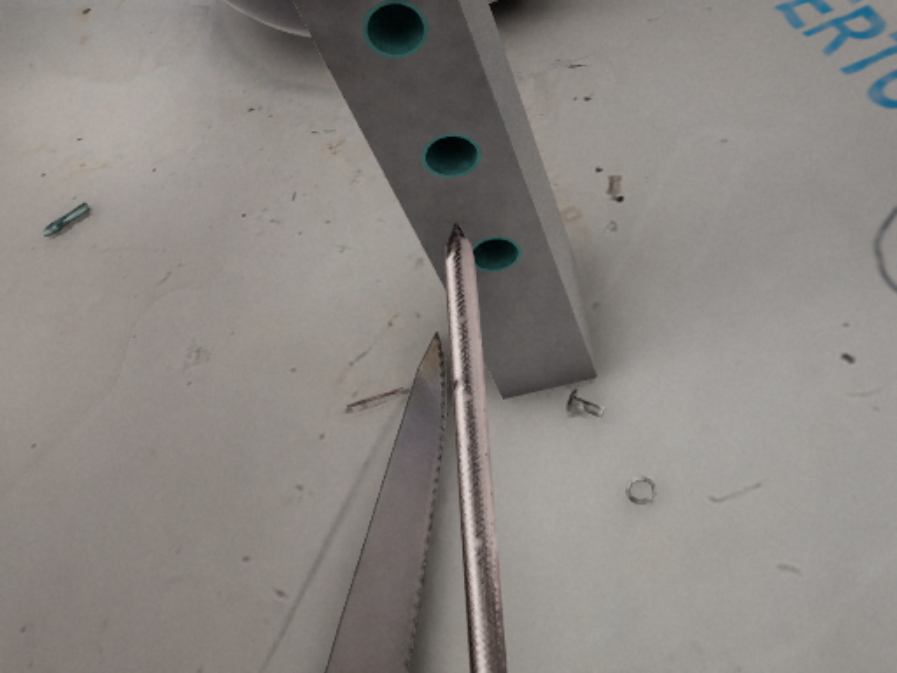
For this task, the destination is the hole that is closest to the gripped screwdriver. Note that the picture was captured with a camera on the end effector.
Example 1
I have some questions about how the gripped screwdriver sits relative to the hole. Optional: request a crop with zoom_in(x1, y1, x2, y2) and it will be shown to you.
zoom_in(310, 60, 630, 380)
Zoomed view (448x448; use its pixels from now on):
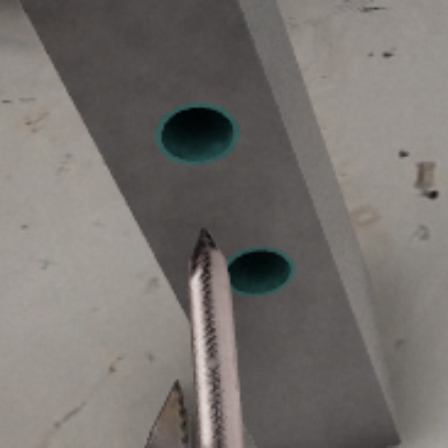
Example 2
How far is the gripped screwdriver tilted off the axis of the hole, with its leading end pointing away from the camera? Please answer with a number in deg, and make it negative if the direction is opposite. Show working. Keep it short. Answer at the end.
Leading end at [204, 230]
20 mm back along its center line: [215, 395]
If it were straight, that would be at [215, 370]
The difference has a component of 28.5 px away from the camera
At about 6.21 px/mm, that's 28.5 / 6.21 = 4.6 mm
Its back end leans asin(4.6 / 20) = 13° that way, so its leading end points towards the camera
Answer: -13
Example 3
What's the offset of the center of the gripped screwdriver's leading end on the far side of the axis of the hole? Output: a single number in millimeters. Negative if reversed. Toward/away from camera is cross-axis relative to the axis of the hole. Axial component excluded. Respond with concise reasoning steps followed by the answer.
Leading end at [204, 230], hole at [197, 135]
Gap along the axis ≈ 18.6 mm
Pushed straight in, it lands at [196, 121]
Its miss has a component of 13.9 px towards the camera
Scale that way ≈ 6.58 px/mm
Offset = 13.9 / 6.58 = 2.1 mm
Answer: -2.1
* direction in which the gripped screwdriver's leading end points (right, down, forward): [-0.05, -0.90, 0.43]
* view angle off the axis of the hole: 40 deg
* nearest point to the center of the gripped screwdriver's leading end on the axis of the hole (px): [205, 244]
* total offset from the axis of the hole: 2.1 mm
